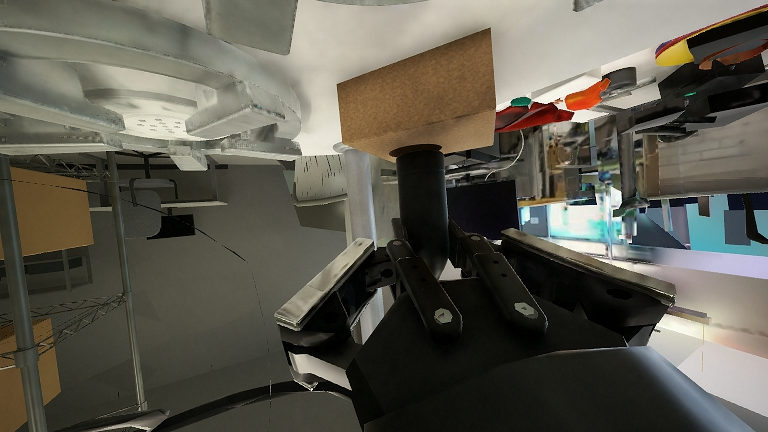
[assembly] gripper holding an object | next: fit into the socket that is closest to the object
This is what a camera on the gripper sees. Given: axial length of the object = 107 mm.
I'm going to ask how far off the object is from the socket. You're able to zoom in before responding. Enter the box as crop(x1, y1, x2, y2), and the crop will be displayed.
crop(310, 110, 490, 290)
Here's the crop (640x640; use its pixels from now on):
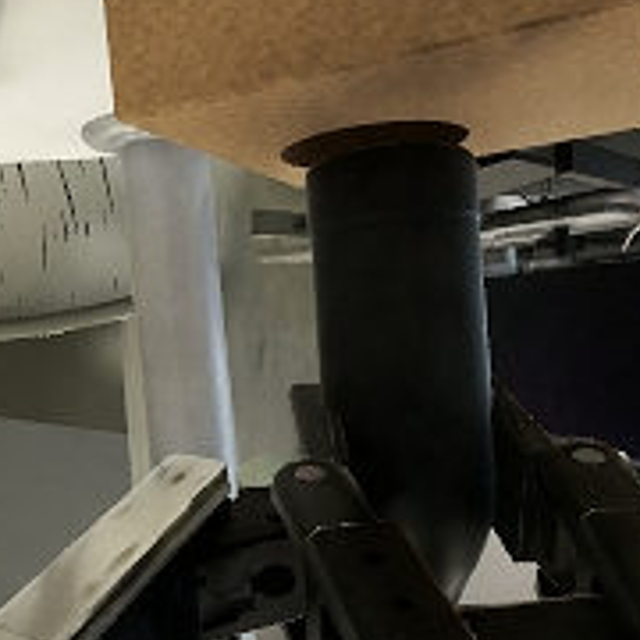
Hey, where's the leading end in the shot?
(388, 161)
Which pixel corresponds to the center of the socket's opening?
(373, 147)
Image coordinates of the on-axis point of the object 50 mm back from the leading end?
(406, 427)
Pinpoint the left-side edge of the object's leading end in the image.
(303, 170)
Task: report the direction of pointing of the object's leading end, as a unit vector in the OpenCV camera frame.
[-0.07, -1.00, -0.02]
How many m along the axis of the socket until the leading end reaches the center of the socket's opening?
0.0022 m
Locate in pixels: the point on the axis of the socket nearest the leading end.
(374, 159)
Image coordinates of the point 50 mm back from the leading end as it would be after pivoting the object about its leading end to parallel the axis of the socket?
(411, 426)
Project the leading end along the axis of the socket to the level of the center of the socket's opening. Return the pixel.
(387, 149)
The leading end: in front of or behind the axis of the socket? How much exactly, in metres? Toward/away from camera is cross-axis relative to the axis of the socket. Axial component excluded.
Unclear from this view: somewhere between 0.0050 m in front and 0.0080 m behind. I'd look again from closer, or from another side.
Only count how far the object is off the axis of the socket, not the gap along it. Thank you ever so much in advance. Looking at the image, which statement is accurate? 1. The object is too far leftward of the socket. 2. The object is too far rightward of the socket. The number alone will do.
2
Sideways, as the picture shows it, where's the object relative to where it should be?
Too far right
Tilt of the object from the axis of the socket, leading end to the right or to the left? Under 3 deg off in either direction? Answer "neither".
neither
